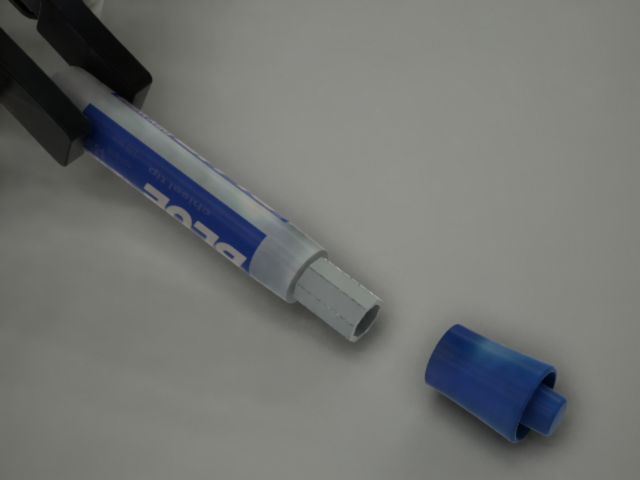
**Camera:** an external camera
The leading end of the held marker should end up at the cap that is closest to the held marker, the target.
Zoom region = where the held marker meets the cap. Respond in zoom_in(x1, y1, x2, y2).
zoom_in(220, 160, 530, 470)
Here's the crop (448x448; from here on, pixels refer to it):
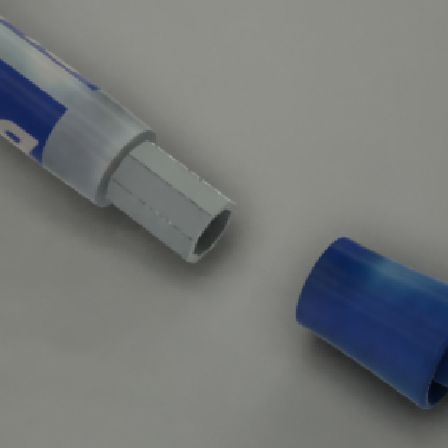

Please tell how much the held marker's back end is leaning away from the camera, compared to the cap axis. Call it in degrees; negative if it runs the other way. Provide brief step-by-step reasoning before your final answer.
Leading end at (212, 232)
30 mm back along its center line: (78, 132)
If it were straight, that would be at (75, 155)
The difference has a component of 11.2 px toward the camera
At about 2.86 px/mm, that's 11.2 / 2.86 = 3.9 mm
Its back end leans asin(3.9 / 30) = 7° that way, so its leading end points away from the camera
=> -7

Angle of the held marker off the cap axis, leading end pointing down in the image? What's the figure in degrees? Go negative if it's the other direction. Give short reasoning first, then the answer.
Leading end at (212, 232)
30 mm back along its center line: (78, 132)
If it were straight, that would be at (75, 155)
The difference has a component of 21.7 px up in the image
At about 5.72 px/mm, that's 21.7 / 5.72 = 3.8 mm
Its back end leans asin(3.8 / 30) = 7° that way, so its leading end points down in the image
=> 7
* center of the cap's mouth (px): (323, 281)
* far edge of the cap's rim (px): (335, 288)
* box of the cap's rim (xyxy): [298, 241, 348, 321]
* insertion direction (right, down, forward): [0.78, 0.41, -0.47]
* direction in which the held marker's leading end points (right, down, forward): [0.76, 0.55, -0.35]

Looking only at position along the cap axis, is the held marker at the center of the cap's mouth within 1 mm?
no
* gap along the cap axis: 21.0 mm
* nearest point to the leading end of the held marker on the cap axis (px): (217, 221)
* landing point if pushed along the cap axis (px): (318, 292)
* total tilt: 10°
